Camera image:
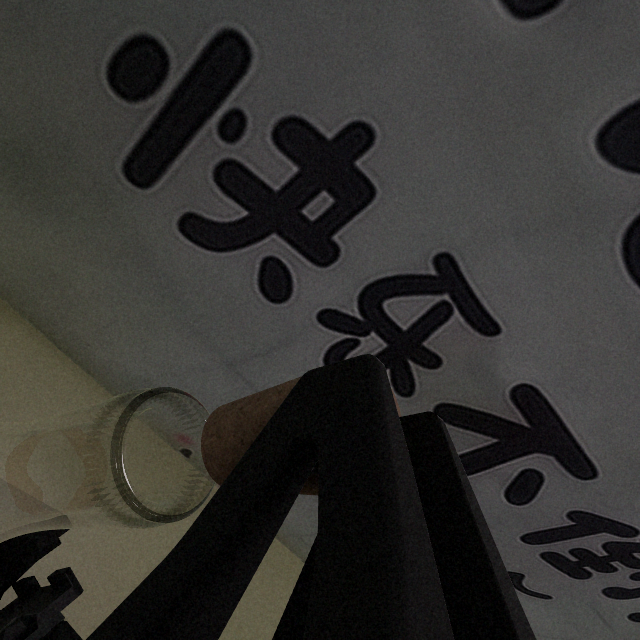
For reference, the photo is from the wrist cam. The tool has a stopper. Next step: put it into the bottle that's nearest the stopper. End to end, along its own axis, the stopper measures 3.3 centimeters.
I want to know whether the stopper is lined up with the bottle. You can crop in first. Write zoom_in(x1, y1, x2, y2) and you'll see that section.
zoom_in(50, 360, 270, 580)
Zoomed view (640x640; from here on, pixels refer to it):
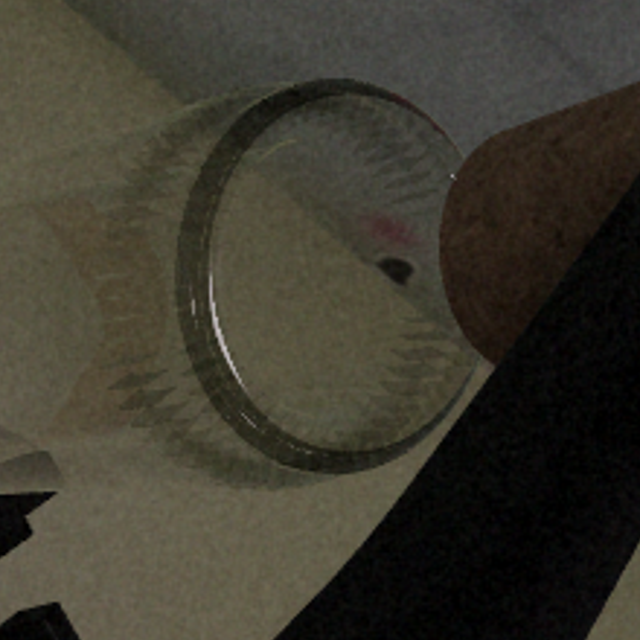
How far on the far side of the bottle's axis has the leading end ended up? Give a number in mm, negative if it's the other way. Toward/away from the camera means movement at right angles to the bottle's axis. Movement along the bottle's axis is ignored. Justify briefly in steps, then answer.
Leading end at (526,251), bottle at (361,266)
Gap along the axis ≈ 13.1 mm
Pushed straight in, it lands at (403,270)
Its miss has a component of 41.7 px farther from the camera
Scale that way ≈ 11.26 px/mm
Offset = 41.7 / 11.26 = 3.7 mm
Final answer: 3.7
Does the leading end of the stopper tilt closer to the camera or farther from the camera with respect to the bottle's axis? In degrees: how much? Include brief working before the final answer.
If it were straight, the stopper would be seen about 43° from end-on
It's seen about 43° from end-on
Its back end leans 43 - 43 = 0°
Final answer: 0°
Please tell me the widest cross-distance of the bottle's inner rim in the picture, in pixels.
312
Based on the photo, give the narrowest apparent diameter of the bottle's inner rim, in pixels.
250
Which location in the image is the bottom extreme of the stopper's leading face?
(541,378)
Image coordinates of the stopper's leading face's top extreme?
(512,127)
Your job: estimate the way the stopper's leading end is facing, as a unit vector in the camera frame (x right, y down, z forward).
[-0.78, 0.24, 0.58]
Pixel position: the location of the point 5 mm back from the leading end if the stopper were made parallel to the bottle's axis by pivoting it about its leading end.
(578,242)
